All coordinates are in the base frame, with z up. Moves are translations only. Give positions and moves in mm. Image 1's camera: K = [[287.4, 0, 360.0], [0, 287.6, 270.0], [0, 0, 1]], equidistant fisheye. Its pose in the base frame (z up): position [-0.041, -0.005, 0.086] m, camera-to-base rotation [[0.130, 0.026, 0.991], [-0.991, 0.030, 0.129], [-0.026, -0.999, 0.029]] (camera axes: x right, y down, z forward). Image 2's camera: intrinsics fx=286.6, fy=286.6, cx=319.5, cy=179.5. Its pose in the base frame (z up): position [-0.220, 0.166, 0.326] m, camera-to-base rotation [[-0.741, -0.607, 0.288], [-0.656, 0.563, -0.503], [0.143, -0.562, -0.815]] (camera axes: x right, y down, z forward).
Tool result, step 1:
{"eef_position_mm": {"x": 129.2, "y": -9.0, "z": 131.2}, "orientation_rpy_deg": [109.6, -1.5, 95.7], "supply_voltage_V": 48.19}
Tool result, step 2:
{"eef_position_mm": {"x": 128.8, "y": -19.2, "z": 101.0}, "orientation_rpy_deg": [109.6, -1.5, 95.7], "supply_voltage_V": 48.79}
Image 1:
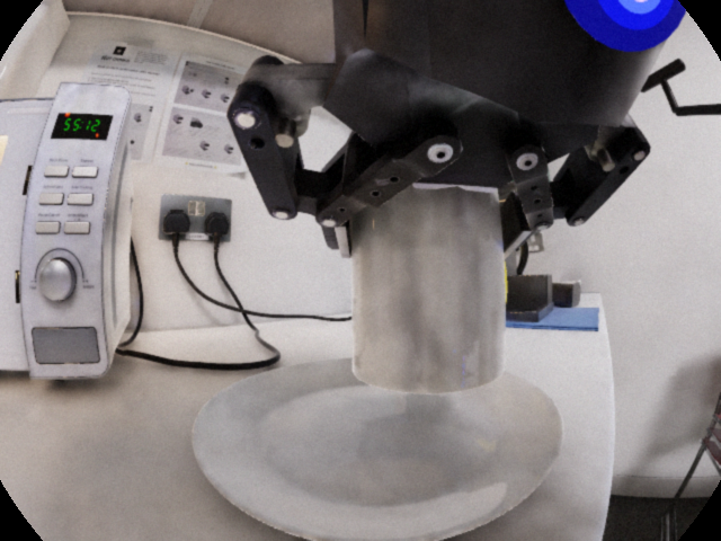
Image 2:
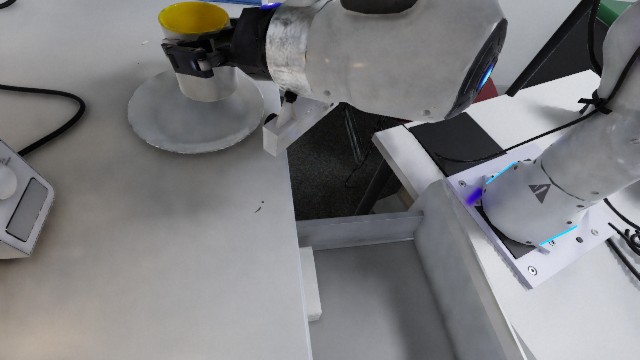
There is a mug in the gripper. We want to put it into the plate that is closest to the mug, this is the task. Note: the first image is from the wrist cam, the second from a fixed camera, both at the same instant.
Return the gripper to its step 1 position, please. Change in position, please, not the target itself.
{"x": 0.4, "y": 10.2, "z": 30.2}
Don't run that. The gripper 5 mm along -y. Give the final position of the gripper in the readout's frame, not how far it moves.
{"x": 128.8, "y": -24.2, "z": 101.0}
